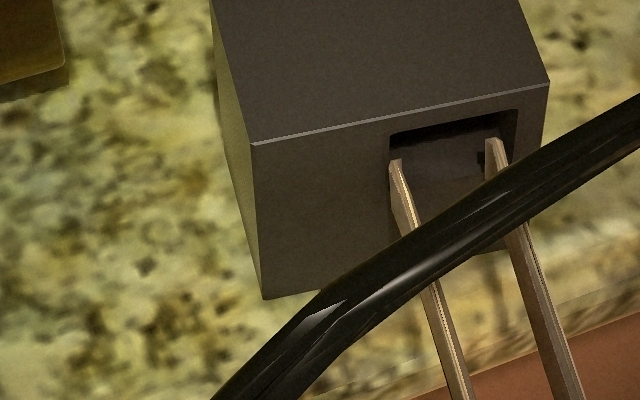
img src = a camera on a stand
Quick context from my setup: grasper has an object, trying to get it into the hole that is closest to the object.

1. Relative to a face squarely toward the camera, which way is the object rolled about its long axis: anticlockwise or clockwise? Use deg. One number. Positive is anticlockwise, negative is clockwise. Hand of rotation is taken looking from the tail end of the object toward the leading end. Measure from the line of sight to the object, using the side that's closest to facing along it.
-9
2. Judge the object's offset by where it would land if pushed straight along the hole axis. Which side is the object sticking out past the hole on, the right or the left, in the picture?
left
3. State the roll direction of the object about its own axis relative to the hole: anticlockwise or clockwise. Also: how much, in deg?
Anticlockwise, 3°
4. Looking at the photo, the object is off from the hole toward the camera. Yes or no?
No
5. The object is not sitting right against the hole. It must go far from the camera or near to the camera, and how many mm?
Near to the camera, by 2 mm.
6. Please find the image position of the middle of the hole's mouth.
(452, 150)
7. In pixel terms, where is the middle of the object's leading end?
(443, 168)
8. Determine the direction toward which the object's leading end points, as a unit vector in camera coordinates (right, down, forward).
[-0.22, -0.82, 0.54]
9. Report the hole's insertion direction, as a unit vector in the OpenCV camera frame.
[-0.23, -0.81, 0.54]
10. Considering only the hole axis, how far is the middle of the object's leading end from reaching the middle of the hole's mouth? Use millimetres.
2 mm
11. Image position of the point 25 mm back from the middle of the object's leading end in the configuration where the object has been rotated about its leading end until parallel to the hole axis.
(475, 262)
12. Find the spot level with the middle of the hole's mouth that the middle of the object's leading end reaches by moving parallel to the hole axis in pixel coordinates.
(441, 160)
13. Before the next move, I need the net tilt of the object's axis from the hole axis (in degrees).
1°
